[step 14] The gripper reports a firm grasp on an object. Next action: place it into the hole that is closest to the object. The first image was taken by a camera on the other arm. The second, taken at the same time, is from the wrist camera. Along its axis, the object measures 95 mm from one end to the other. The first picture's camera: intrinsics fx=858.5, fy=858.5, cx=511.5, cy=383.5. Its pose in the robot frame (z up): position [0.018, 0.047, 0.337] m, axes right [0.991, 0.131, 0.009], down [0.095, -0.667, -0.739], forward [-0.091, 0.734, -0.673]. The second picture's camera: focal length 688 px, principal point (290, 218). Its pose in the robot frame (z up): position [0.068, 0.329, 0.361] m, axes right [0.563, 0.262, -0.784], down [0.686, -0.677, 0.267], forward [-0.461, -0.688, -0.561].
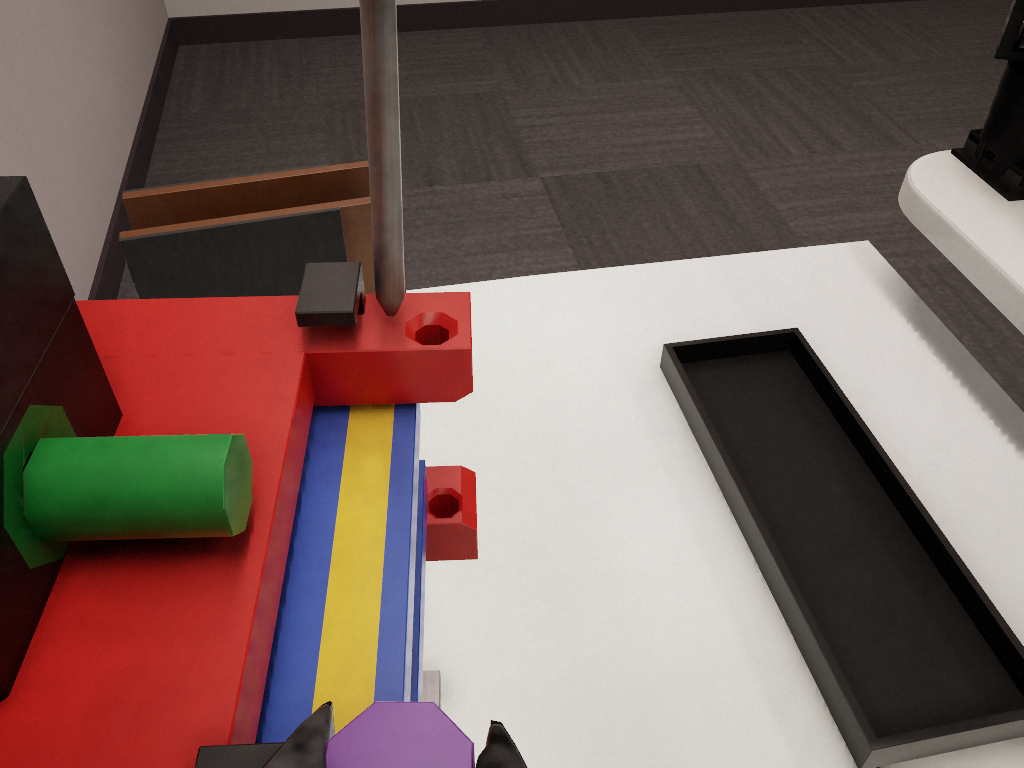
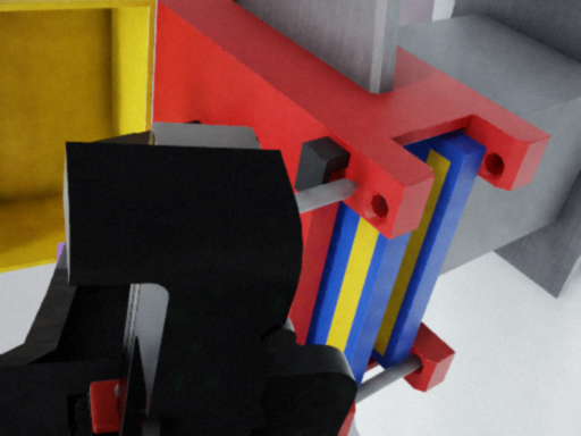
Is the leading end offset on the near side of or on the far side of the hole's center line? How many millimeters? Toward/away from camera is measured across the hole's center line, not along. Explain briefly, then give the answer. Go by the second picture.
The second picture: leading end at (355, 184), hole at (375, 207)
The first picture: leading end at (391, 314), hole at (431, 328)
Let g be the gap along the axis, d the offset away from the second picture's camera, and s the offset downward in the second picture
s ≈ -8.7 mm
In the second picture it looks 3.3 mm out along the axis: 0.75 g + 0.66 d + 0.02 s = 3.3
In the first picture it looks 3.6 mm out along the axis: 0.78 g - 0.42 d - 0.46 s = 3.6
Solving: g = 1.4 mm, d = 3.6 mm
So: 3.6 mm to the far side
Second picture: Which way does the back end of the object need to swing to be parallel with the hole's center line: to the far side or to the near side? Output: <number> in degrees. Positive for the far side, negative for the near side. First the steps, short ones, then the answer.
If it were straight, the object would be seen about 50° from end-on
It's seen about 46° from end-on
Its back end leans 50 - 46 = 4° to the near side, so its leading end points to the far side
So: 4
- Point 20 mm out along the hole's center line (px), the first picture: (426, 251)
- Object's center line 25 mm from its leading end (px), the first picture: (386, 212)
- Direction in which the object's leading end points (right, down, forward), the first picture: [-0.05, 0.77, 0.63]
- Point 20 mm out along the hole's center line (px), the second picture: (326, 225)
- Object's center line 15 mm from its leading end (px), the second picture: (321, 195)
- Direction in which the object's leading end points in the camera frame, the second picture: [0.75, -0.25, 0.62]
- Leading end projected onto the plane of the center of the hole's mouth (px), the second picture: (359, 183)
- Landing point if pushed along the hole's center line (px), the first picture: (391, 319)
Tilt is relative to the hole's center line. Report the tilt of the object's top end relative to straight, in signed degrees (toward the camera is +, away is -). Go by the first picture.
-3°
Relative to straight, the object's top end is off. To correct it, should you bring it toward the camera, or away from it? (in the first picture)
toward
